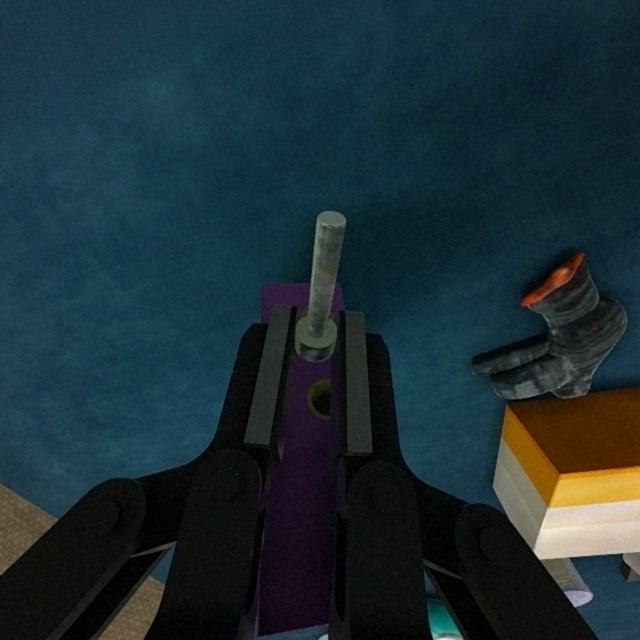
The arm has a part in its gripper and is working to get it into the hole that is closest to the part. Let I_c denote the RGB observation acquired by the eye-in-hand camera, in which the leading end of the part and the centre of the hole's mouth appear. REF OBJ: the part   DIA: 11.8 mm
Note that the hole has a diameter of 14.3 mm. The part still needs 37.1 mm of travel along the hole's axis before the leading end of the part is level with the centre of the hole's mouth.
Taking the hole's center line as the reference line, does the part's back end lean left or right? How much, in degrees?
0°

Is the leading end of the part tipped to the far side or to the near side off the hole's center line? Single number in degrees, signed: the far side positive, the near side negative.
0

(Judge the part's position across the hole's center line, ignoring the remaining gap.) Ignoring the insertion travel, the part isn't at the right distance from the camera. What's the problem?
It's too close to the camera.

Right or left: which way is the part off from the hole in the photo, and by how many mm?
Left, 9 mm

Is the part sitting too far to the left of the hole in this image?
Yes

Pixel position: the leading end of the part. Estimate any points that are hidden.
(314, 345)

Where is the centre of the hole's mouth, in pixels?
(329, 398)

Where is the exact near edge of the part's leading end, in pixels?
(310, 362)

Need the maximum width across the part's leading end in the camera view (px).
40

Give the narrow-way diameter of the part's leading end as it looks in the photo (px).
32

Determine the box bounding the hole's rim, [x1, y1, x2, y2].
[311, 382, 347, 415]

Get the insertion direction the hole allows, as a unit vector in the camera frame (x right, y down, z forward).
[-0.09, 0.64, 0.76]

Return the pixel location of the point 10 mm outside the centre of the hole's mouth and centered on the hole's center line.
(332, 386)

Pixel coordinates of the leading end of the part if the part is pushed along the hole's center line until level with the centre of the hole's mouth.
(307, 399)
